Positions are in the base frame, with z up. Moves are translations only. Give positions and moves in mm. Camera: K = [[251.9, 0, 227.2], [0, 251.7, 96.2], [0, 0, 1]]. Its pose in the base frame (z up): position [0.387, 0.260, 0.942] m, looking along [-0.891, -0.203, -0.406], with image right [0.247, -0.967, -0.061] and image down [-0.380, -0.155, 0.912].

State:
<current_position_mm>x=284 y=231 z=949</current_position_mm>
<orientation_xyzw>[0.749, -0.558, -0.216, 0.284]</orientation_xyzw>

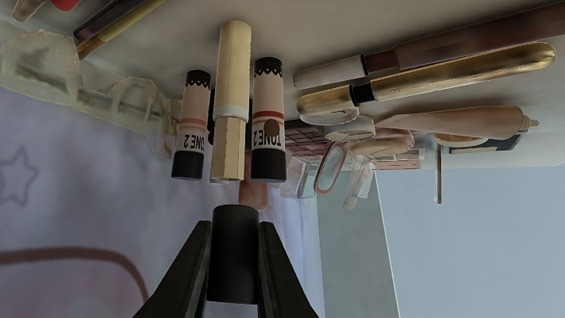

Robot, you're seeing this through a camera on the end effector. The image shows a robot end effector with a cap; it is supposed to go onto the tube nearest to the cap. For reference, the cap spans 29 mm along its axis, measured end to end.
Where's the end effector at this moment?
x=284 y=231 z=949
